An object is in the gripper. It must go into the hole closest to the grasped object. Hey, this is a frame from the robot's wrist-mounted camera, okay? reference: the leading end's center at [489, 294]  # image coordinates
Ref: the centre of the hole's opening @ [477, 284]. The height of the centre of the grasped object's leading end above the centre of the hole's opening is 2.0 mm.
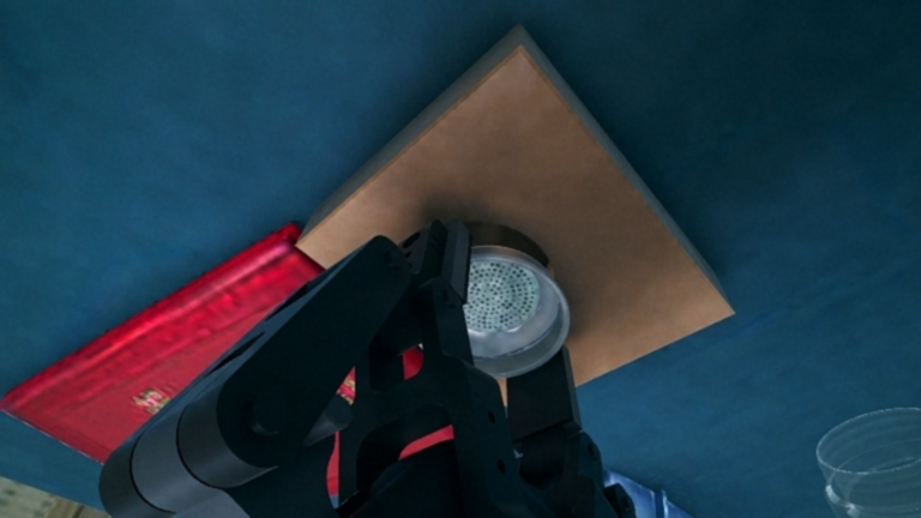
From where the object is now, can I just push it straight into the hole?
No. Tilt the object's back end 4° away from the camera, pivoting on its leading end. Move the object 4.3 mm left and 2.4 mm toward the camera. Then push it straight in.
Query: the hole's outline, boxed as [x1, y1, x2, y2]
[402, 221, 553, 336]
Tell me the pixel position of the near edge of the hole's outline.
[480, 221]
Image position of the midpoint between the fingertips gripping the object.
[490, 306]
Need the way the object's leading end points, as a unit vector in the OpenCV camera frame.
[0.07, -0.55, 0.83]
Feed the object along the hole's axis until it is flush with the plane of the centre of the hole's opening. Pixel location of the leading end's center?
[489, 290]
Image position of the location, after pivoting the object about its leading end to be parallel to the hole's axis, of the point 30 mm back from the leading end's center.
[486, 361]
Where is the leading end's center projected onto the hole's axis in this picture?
[477, 288]
